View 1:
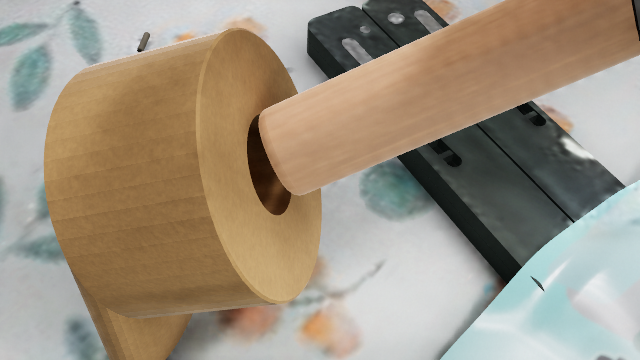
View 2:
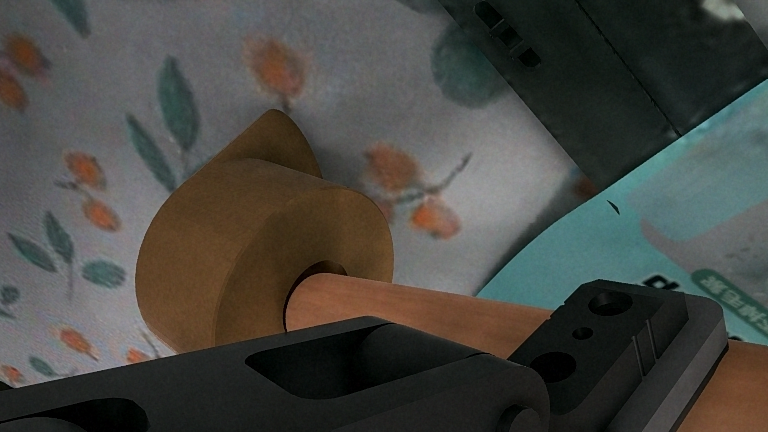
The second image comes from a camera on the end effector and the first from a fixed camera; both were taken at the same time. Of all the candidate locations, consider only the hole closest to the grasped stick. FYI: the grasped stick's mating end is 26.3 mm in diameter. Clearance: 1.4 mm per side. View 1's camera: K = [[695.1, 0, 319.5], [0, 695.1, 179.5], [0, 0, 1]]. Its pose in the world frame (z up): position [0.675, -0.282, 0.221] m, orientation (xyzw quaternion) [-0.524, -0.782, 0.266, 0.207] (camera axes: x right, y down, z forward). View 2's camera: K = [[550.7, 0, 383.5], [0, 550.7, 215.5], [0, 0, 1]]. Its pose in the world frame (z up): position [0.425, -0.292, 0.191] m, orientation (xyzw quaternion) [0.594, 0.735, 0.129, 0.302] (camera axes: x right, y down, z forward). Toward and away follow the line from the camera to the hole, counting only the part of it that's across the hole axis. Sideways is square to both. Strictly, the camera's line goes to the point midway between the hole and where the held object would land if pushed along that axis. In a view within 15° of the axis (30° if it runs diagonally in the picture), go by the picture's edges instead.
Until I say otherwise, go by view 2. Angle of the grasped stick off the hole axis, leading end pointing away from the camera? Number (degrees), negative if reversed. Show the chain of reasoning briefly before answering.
If it were straight, the grasped stick would be seen about 50° from end-on
It's seen about 36° from end-on
Its back end leans 50 - 36 = 14° closer to the camera, so its leading end points farther from the camera
Answer: 14

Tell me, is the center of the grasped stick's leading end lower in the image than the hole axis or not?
Yes

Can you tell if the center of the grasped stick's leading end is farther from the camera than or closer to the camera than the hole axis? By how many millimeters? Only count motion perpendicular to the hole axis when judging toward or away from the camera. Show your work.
View 2: leading end at [317, 312], hole at [317, 302]
View 1: leading end at [276, 155], hole at [270, 164]
Let g be the gap along the axis, d the offset away from view 2's camera, and s the offset downward in view 2
s ≈ 2.9 mm
In view 2 it looks 1.3 mm out along the axis: 0.76 g + 0.65 d - 0.01 s = 1.3
In view 1 it looks -2.2 mm across the axis (down is positive): 0.98 d - 0.2 s = -2.2
Solving: g = 3.2 mm, d = -1.7 mm
Answer: 1.7 mm closer

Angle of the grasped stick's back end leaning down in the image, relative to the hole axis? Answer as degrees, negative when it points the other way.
-8
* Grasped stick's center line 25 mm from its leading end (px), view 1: [358, 119]
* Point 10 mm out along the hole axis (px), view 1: [303, 158]
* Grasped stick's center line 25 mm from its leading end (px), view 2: [366, 325]
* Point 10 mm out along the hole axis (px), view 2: [339, 313]
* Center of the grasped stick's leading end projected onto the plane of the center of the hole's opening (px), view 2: [310, 308]
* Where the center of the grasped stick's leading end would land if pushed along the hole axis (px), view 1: [266, 157]
